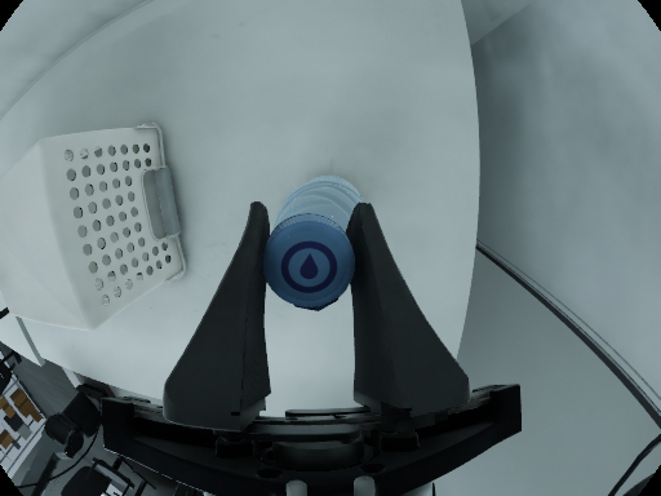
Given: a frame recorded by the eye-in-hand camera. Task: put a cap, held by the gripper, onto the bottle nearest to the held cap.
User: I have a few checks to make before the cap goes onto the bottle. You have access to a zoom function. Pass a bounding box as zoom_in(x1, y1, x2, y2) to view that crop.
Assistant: zoom_in(150, 120, 380, 350)
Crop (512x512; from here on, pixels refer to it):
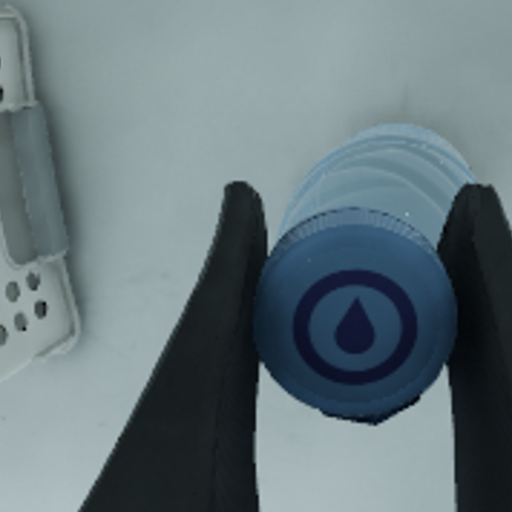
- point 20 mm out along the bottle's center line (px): [346, 425]
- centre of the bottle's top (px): [359, 365]

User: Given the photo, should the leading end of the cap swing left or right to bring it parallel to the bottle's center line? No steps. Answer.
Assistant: right

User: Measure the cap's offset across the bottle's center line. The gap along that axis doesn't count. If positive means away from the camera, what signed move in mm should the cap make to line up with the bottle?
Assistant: +13 mm

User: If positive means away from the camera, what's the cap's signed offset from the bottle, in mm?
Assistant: -13 mm
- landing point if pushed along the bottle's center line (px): [355, 292]
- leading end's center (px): [353, 298]
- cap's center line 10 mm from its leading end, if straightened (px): [345, 321]
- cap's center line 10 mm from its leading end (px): [354, 320]
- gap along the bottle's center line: 3 mm
